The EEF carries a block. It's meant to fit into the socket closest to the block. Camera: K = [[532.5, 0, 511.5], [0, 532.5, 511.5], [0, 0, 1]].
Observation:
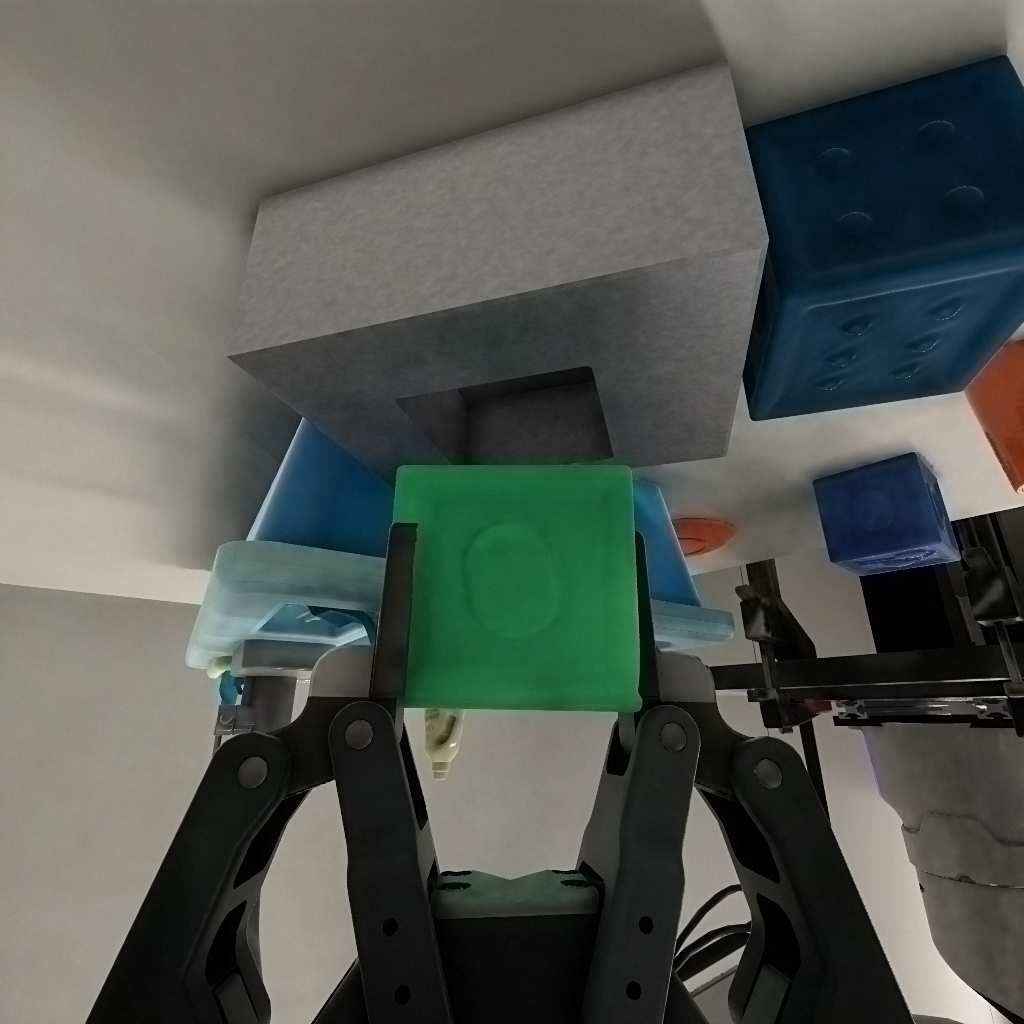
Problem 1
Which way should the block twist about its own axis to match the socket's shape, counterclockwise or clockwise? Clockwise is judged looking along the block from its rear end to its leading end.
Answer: Counterclockwise
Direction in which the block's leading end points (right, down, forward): [0.02, -0.96, 0.28]
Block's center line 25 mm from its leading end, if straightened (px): [517, 587]
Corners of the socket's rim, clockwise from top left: [392, 399], [591, 364], [614, 458], [463, 477]
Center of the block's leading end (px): [517, 498]
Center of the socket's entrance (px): [515, 431]
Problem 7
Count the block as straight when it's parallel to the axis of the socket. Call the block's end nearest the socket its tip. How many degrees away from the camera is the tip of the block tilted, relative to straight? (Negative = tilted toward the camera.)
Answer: -4°
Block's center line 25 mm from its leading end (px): [515, 588]
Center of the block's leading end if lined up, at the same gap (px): [516, 510]
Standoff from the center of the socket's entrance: 26.0 mm
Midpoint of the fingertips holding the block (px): [515, 530]
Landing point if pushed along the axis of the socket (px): [516, 417]
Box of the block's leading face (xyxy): [395, 462, 632, 524]
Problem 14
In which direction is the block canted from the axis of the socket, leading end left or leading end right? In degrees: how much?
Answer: 1° right
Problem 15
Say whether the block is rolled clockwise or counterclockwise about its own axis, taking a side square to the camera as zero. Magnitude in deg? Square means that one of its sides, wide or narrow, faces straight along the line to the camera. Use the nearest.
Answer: 2° counterclockwise
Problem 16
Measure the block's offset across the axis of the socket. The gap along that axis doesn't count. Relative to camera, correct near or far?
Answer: Far
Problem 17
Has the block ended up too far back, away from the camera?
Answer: No
